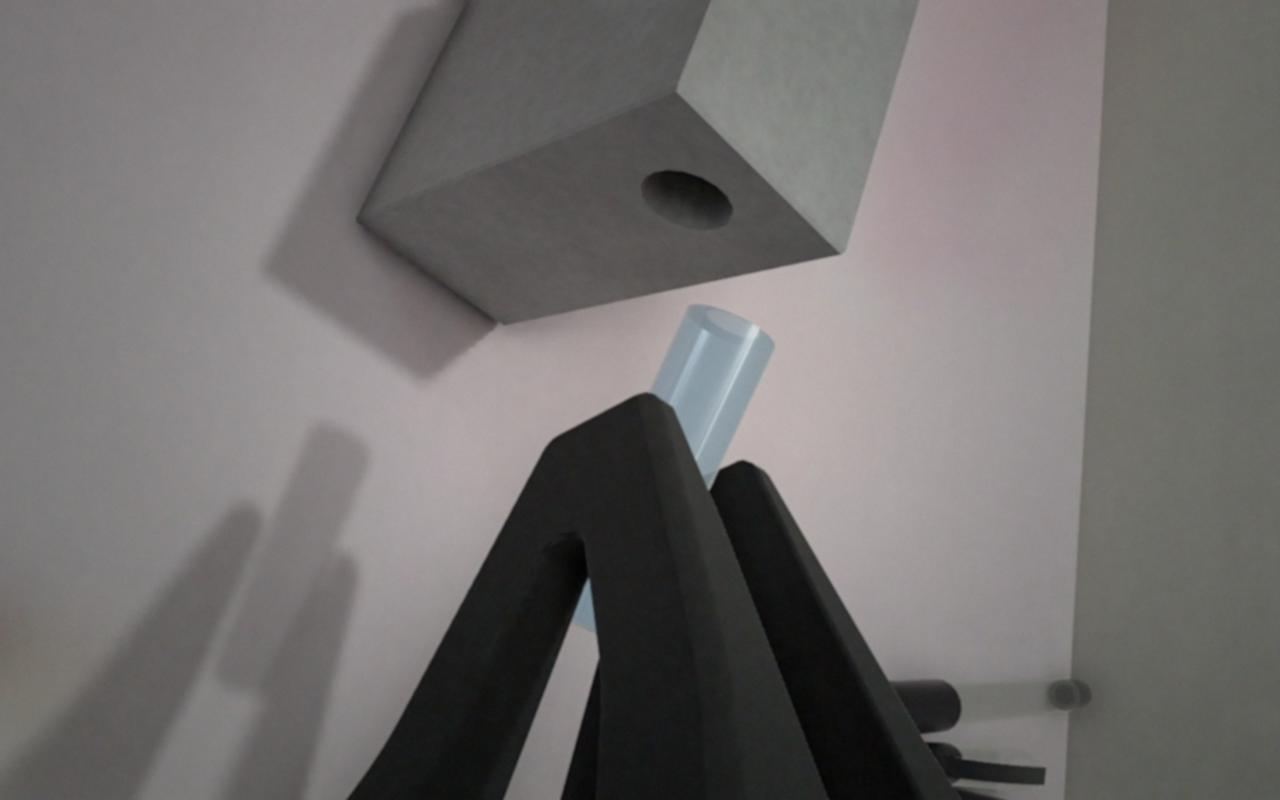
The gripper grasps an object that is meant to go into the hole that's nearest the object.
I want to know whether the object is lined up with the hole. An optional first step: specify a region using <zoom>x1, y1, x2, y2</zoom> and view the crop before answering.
<zoom>570, 70, 980, 480</zoom>
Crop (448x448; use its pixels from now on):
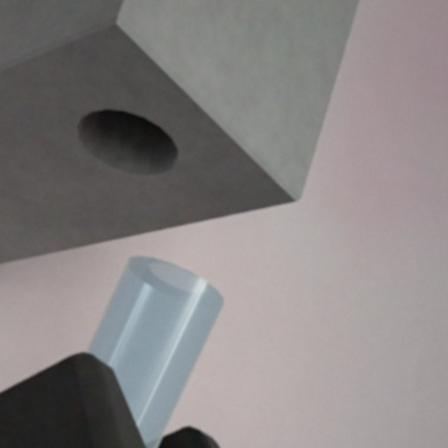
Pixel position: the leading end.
(177, 277)
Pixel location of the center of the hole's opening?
(127, 143)
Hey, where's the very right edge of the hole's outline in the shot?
(177, 160)
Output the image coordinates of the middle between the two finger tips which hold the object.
(96, 416)
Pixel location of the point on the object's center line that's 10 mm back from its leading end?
(133, 372)
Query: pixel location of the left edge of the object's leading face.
(129, 255)
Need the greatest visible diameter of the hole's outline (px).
105 px
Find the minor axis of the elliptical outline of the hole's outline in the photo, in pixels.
58 px
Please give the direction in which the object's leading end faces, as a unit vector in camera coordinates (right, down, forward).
[0.42, -0.89, 0.20]
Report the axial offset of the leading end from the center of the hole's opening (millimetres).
13.6 mm
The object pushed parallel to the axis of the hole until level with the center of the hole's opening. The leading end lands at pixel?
(216, 160)
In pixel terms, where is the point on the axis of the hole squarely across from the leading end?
(85, 257)
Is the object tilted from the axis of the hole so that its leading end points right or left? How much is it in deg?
Right, 6 degrees
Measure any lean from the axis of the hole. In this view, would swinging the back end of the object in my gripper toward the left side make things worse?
Yes
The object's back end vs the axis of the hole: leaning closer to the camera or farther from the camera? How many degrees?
Farther, 10 degrees
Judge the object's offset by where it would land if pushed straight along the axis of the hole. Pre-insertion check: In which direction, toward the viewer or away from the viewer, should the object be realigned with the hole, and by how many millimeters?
Away from the viewer, 2.4 mm
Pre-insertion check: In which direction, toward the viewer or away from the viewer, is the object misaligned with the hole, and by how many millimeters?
Toward the viewer, 2.4 mm
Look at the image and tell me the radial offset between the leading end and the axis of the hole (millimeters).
9.2 mm
